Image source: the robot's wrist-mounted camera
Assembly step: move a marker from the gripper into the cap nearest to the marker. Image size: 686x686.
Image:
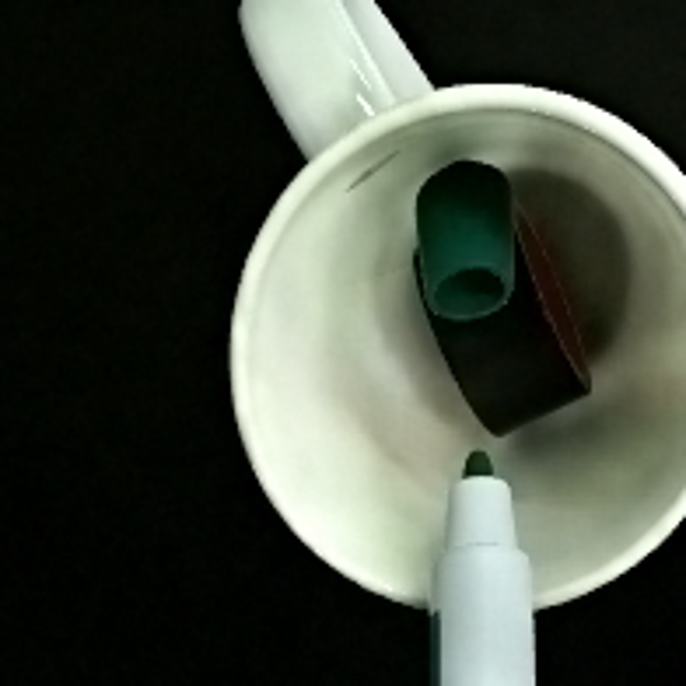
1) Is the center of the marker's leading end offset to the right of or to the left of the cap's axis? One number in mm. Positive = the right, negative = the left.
0.6

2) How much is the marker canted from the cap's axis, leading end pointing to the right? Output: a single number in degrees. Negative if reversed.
0.7
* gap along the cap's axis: 35.1 mm
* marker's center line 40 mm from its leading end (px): [481, 666]

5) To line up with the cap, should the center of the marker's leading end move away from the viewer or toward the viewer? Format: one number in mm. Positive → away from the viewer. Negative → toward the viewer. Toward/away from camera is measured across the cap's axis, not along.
0.8
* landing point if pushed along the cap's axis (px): [472, 290]
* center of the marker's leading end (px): [477, 453]
